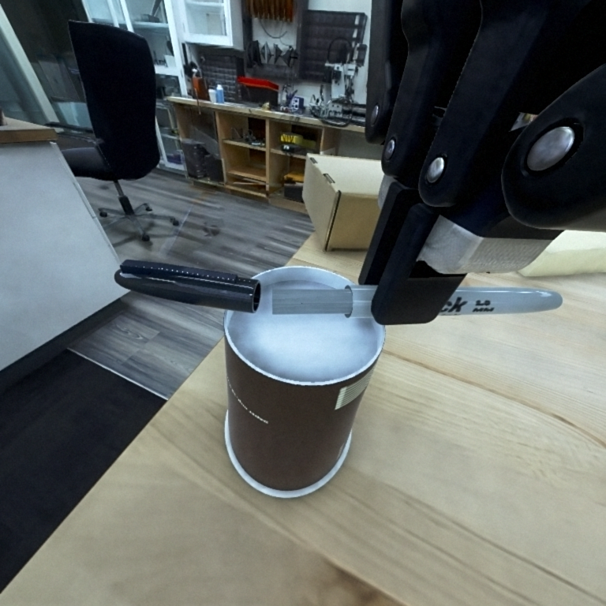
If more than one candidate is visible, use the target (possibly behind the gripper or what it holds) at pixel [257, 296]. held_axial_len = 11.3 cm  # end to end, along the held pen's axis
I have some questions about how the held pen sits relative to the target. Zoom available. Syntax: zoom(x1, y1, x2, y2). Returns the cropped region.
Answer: zoom(220, 230, 360, 370)
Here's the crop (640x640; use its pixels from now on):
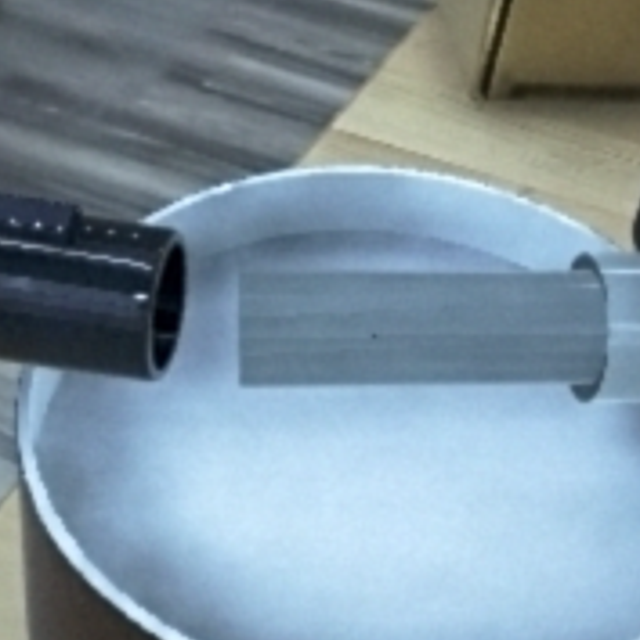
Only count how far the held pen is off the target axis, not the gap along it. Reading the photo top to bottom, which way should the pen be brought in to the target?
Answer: Toward the top
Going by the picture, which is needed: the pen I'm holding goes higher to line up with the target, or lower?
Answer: higher
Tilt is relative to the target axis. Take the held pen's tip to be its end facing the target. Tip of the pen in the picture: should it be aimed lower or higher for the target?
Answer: higher
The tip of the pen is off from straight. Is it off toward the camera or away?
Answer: toward
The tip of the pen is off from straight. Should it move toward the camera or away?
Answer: away
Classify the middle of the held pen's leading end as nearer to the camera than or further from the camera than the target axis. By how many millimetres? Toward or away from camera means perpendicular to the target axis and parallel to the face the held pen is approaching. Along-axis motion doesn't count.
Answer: nearer, 3.6 mm
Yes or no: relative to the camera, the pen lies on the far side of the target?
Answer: No
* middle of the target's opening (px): (169, 306)
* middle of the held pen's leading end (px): (239, 329)
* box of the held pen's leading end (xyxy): [238, 271, 240, 388]
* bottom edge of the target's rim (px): (159, 371)
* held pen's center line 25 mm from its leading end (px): (562, 327)
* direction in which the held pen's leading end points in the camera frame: [-0.99, 0.01, -0.12]
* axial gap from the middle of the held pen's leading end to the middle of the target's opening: 6.3 mm
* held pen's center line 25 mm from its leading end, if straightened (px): (569, 378)
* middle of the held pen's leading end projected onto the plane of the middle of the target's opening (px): (156, 317)
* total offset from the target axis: 3.7 mm
